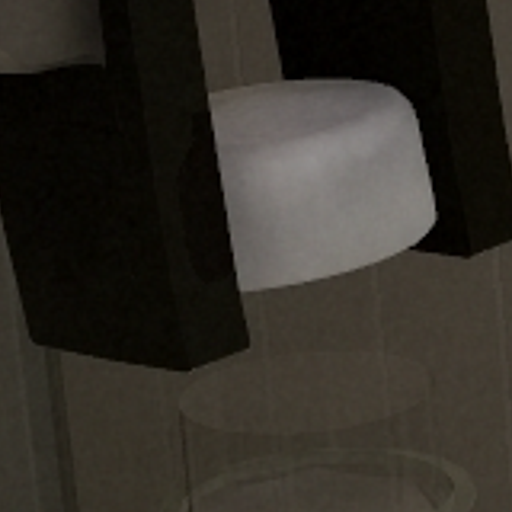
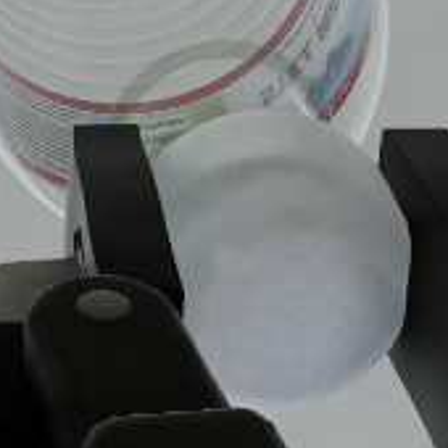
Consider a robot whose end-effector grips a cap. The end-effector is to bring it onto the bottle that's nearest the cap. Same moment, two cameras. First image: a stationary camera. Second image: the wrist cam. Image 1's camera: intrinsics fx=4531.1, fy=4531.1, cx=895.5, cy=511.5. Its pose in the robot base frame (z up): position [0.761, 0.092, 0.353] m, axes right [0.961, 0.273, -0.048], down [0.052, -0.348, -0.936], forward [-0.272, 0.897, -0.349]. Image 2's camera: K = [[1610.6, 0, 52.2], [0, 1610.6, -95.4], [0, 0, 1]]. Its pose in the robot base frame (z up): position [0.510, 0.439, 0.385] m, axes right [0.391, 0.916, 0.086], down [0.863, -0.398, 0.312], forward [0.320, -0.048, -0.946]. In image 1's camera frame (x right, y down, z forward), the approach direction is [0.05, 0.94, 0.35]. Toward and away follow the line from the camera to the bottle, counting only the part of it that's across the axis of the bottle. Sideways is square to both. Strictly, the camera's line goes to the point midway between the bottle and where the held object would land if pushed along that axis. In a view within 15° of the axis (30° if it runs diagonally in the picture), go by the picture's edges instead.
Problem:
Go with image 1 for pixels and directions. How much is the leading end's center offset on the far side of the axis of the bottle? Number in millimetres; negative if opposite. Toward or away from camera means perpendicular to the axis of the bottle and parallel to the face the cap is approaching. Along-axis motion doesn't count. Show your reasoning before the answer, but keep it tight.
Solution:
Image 1: leading end at (274, 246), bottle at (307, 391)
Image 2: leading end at (258, 236), bottle at (235, 193)
Let g be the gap along the axis, d the offset away from image 1's camera, and s the offset to the right in image 1
s ≈ -1.5 mm
In image 1 it looks 12.8 mm out along the axis: 0.95 g + 0.31 d = 12.8
In image 2 it looks 0.5 mm across the axis (right is positive): 0.9 d + 0.44 s = 0.5
Solving: g = 13.1 mm, d = 1.3 mm
Final answer: 1.3
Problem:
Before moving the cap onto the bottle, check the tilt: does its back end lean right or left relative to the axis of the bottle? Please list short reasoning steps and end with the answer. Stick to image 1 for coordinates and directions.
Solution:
Leading end at (274, 246)
10 mm back along its center line: (254, 135)
If it were straight, that would be at (263, 135)
The difference has a component of 8.8 px left
At about 11.74 px/mm, that's 8.8 / 11.74 = 0.7 mm
Its back end leans asin(0.7 / 10) = 4° that way, so its leading end points right
Final answer: Left
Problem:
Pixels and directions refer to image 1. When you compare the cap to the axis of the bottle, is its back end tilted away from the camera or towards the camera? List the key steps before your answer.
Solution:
If it were straight, the cap would be seen about 73° from end-on
It's seen about 76° from end-on
Its back end leans 76 - 73 = 3° away from the camera, so its leading end points towards the camera
Final answer: Away
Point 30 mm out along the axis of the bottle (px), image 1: (274, 58)
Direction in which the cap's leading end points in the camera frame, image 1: [0.13, 0.94, 0.32]
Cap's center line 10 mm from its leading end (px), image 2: (276, 281)
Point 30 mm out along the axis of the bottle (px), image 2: (297, 346)
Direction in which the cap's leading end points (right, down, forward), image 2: [-0.05, -0.24, 0.97]
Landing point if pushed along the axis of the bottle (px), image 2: (233, 177)
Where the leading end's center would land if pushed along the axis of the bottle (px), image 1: (289, 388)
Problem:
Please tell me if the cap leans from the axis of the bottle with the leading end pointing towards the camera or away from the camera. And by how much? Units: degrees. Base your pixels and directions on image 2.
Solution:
5° away
